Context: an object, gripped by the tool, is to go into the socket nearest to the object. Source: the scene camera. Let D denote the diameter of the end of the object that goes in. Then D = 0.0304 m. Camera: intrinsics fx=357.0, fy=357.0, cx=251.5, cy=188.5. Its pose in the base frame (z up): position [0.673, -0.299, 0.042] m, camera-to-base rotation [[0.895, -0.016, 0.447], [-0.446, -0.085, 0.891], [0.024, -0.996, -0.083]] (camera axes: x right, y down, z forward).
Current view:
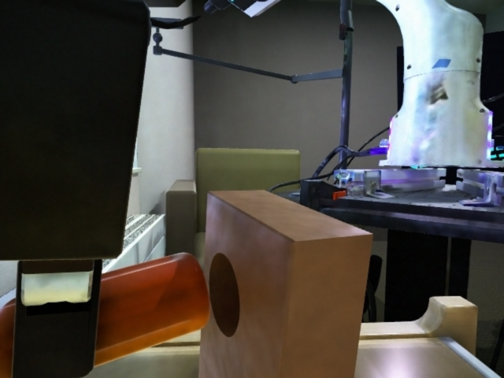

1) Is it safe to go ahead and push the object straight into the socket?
Not yet. Swing the object's tail end 8.1 degrees toward the top of the picture and 5.7 degrees toward the viewer, pivoting on its leading end. Shift the object 4.0 mm toward the bottom of the picture and 4.0 mm toward the viewer. Then slide it straight in.
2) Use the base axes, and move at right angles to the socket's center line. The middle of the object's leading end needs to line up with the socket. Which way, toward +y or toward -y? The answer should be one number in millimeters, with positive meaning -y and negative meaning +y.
5.2
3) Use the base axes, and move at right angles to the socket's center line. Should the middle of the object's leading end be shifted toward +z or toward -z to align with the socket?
-z
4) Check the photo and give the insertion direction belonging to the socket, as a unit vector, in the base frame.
[1.00, 0.00, 0.00]
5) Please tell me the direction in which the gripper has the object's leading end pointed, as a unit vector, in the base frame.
[0.99, -0.04, 0.17]
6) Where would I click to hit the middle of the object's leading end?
(201, 286)
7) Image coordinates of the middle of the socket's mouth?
(222, 293)
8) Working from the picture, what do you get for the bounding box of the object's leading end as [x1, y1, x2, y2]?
[191, 253, 212, 320]
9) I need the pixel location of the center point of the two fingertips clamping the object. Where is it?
(61, 347)
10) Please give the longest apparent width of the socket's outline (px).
85 px
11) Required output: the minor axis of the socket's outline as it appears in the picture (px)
29 px
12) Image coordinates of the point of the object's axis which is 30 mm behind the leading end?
(122, 309)
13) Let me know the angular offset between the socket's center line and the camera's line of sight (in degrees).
69.3 degrees
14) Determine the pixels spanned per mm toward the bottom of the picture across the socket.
2.6
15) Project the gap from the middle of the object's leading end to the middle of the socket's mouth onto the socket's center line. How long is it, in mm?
7.2 mm
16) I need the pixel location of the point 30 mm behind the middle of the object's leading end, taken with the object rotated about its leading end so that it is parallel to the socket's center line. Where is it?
(121, 298)
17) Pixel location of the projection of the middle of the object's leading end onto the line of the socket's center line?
(205, 296)
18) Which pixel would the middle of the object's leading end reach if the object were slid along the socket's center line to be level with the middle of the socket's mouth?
(218, 284)
